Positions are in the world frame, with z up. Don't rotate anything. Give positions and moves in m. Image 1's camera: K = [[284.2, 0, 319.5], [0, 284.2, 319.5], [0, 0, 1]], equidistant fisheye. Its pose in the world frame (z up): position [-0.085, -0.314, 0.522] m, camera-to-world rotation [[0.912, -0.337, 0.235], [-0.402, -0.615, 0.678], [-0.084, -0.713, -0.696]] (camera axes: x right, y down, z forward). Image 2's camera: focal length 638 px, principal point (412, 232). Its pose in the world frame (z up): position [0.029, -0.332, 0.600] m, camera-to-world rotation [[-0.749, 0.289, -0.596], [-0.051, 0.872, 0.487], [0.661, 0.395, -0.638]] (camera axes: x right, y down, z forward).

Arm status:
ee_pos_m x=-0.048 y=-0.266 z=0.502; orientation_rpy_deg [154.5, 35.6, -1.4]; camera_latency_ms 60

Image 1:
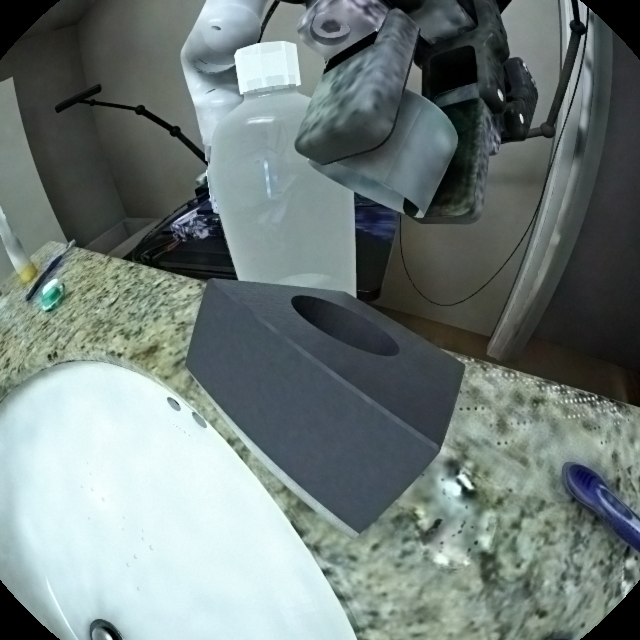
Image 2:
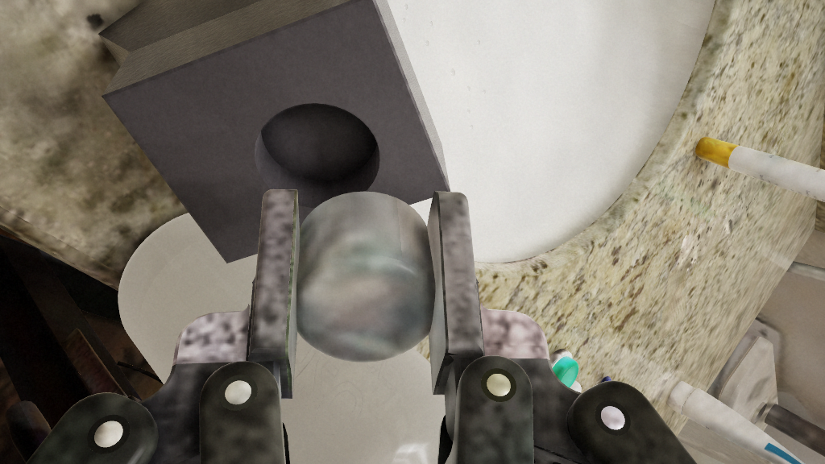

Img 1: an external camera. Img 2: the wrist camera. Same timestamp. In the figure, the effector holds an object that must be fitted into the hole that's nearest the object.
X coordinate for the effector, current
-0.048

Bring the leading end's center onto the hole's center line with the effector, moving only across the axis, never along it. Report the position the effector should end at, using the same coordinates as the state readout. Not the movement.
x=-0.038 y=-0.268 z=0.495

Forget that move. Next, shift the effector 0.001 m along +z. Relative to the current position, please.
x=0.000 y=0.000 z=0.001

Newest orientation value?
[154.5, 35.6, -1.4]
